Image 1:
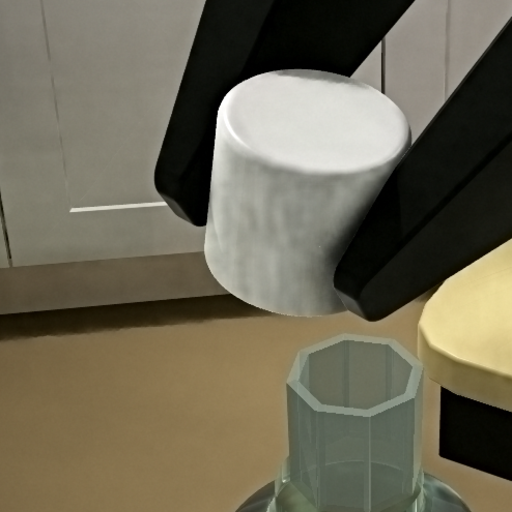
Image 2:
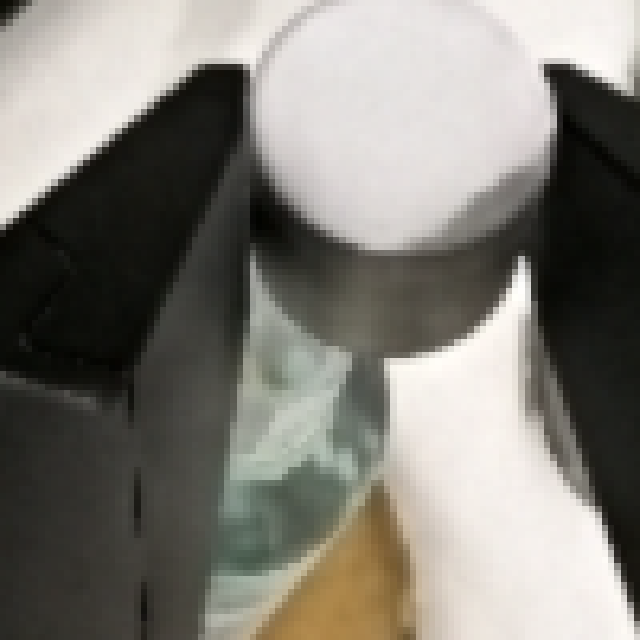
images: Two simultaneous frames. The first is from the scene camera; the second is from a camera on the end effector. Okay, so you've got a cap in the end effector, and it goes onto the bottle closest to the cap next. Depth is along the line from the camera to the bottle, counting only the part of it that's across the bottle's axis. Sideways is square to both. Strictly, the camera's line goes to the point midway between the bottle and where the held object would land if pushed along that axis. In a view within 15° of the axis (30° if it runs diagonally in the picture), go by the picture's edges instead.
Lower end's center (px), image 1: [299, 257]
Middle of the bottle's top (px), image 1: [355, 373]
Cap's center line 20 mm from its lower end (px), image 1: [316, 126]
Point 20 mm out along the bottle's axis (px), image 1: [354, 246]
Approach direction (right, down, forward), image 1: [-0.09, 0.82, 0.57]
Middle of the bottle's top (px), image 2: [273, 313]
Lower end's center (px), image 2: [384, 227]
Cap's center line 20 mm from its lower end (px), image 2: [400, 115]
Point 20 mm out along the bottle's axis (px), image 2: [309, 229]
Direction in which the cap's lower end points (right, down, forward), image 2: [0.00, 0.54, 0.84]
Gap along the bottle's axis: 17 mm
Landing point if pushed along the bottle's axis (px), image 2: [346, 297]
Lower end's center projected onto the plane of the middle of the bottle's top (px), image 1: [302, 362]
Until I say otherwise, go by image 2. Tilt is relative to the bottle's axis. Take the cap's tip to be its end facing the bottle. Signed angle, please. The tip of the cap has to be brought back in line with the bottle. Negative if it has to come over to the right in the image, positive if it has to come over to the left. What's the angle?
9°
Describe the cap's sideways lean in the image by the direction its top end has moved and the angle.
Left, 9°
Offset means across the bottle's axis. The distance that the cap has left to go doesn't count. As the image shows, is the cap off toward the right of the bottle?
Yes
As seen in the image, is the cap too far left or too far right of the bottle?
Too far right
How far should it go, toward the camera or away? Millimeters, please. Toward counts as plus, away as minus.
+5 mm
